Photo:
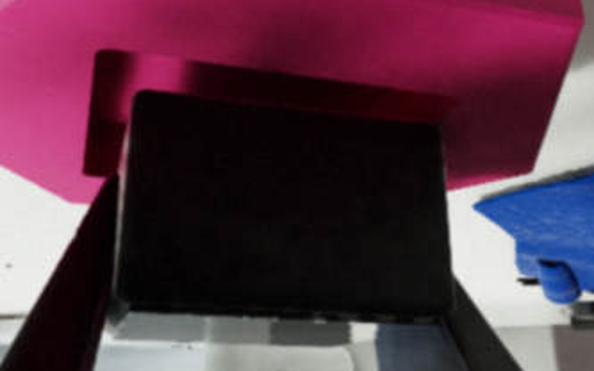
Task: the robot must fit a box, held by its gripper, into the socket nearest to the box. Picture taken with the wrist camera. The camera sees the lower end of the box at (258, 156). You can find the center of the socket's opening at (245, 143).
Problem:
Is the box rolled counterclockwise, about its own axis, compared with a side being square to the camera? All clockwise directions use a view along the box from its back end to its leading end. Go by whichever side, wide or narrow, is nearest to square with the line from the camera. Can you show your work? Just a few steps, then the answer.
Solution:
Across its leading end, its midline runs from (122, 143) to (381, 169)
Square to the camera, that would run from (124, 154) to (390, 159)
So it's rolled about 14° clockwise
So: no

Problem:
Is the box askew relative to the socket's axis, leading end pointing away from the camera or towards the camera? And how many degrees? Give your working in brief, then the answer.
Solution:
If it were straight, the box would be seen about 70° from end-on
It's seen about 70° from end-on
Its back end leans 70 - 70 = 0°
So: 0°

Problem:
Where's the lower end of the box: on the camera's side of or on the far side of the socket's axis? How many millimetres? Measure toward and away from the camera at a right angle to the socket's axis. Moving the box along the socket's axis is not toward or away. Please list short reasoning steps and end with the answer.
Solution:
Leading end at (258, 156), socket at (245, 143)
Gap along the axis ≈ 0.5 mm
Pushed straight in, it lands at (258, 154)
Its miss has a component of 10.9 px away from the camera
Scale that way ≈ 1.97 px/mm
Offset = 10.9 / 1.97 = 5.5 mm
So: 5.5 mm to the far side

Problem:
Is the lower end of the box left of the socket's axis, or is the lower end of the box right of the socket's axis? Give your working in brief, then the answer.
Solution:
Leading end at (258, 156), socket at (245, 143)
Gap along the axis ≈ 0.5 mm
Pushed straight in, it lands at (258, 154)
Its miss has a component of 13.0 px right
Scale that way ≈ 5.66 px/mm
Offset = 13.0 / 5.66 = 2.3 mm
So: right

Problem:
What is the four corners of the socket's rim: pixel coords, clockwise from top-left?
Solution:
(95, 46), (466, 98), (331, 198), (81, 175)

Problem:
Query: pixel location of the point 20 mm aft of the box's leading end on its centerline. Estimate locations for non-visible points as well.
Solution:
(255, 267)

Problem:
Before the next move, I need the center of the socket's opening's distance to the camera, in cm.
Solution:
12.0 cm

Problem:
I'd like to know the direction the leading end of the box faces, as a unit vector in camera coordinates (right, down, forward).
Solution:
[0.01, -0.94, 0.34]

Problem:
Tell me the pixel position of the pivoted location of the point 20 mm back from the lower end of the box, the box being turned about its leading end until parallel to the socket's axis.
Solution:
(256, 267)
